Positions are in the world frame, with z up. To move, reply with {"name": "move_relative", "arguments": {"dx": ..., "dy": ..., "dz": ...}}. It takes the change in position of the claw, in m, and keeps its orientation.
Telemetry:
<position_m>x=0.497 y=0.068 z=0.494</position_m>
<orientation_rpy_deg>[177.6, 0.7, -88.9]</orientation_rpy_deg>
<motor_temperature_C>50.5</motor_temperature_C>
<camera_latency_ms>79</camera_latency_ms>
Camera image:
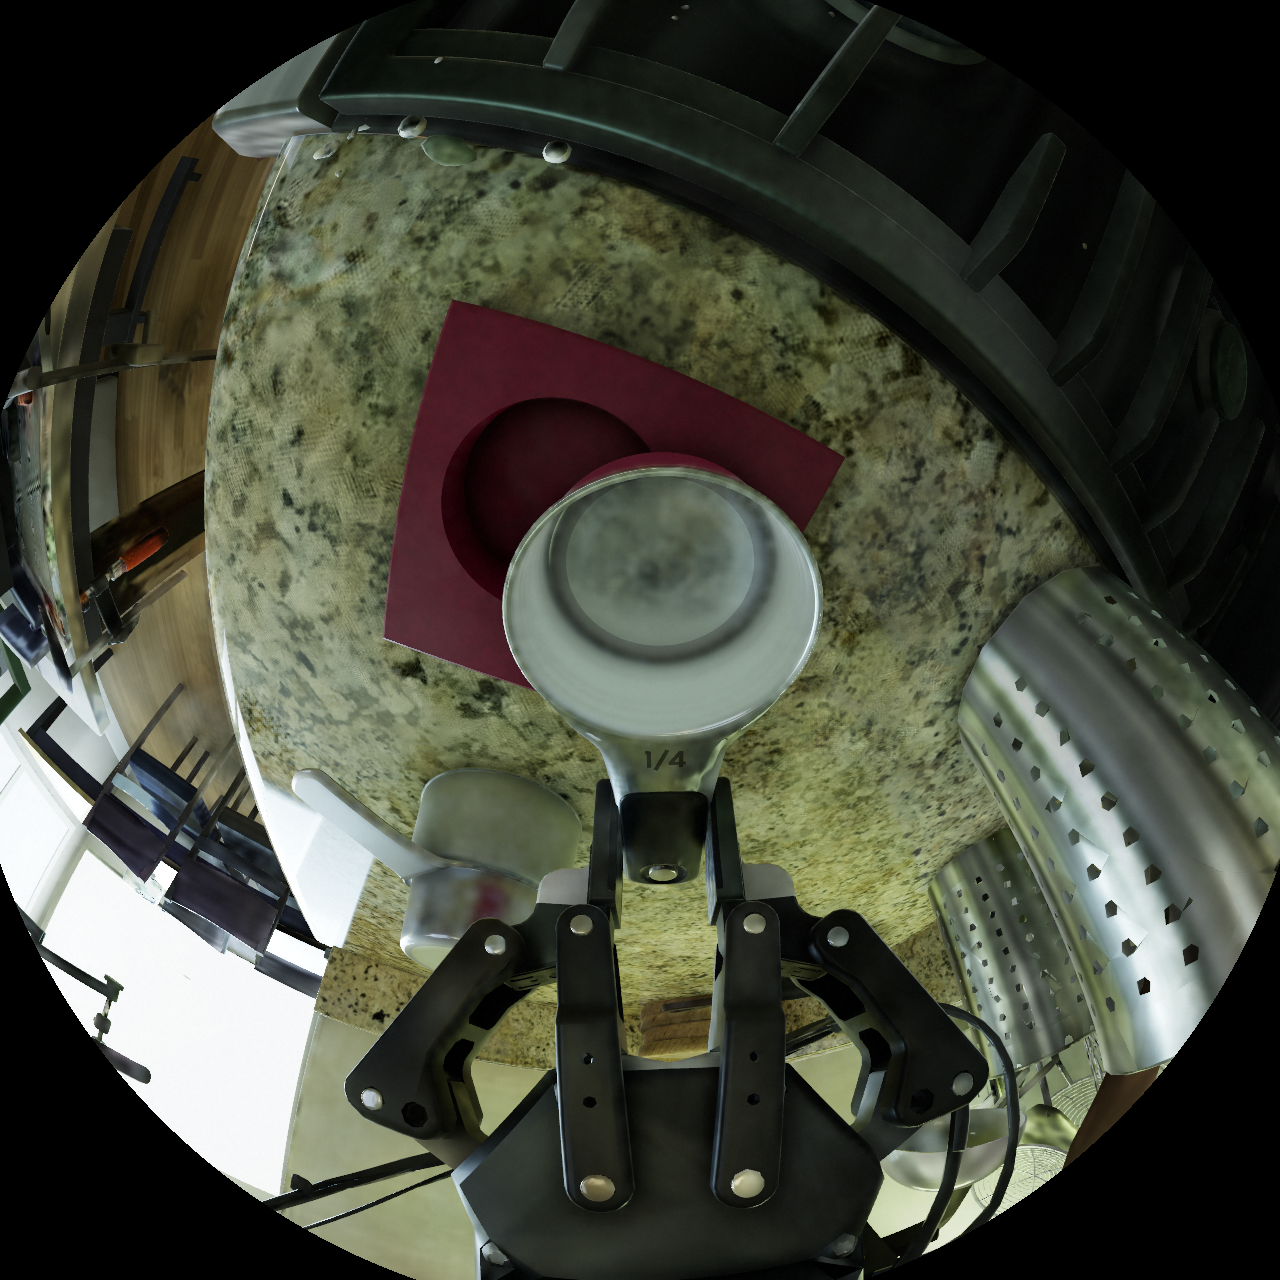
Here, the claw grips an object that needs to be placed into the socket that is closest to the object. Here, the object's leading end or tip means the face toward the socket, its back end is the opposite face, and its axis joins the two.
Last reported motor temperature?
50.5 C
